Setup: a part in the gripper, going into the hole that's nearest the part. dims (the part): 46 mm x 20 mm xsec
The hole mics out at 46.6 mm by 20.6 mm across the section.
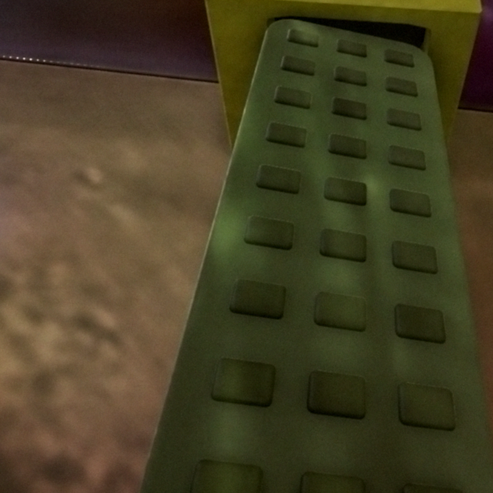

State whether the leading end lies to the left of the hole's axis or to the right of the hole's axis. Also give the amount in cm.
0.04 cm left

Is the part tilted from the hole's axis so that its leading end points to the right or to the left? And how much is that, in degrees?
1° left

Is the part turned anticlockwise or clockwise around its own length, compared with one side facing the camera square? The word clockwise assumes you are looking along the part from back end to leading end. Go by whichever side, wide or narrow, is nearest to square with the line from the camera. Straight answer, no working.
Clockwise

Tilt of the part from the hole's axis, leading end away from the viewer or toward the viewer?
Away

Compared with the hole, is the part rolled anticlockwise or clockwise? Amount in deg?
10° clockwise
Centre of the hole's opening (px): [347, 48]
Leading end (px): [345, 56]
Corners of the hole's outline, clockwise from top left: [265, 14], [432, 25], [422, 80], [270, 70]
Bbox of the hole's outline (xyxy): [265, 14, 432, 80]
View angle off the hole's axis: 39°
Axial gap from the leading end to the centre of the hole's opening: 0.31 cm
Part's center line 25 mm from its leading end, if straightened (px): [339, 118]
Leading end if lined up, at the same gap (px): [347, 55]
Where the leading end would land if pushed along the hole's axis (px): [346, 49]
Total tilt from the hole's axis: 8°
